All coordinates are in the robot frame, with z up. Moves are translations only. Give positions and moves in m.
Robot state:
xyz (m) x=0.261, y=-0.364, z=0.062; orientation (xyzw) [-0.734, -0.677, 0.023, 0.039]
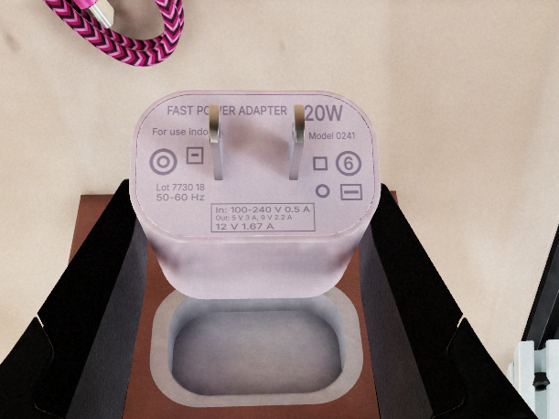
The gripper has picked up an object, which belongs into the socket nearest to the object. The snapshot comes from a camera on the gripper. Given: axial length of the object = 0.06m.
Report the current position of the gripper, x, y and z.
x=0.261, y=-0.364, z=0.062
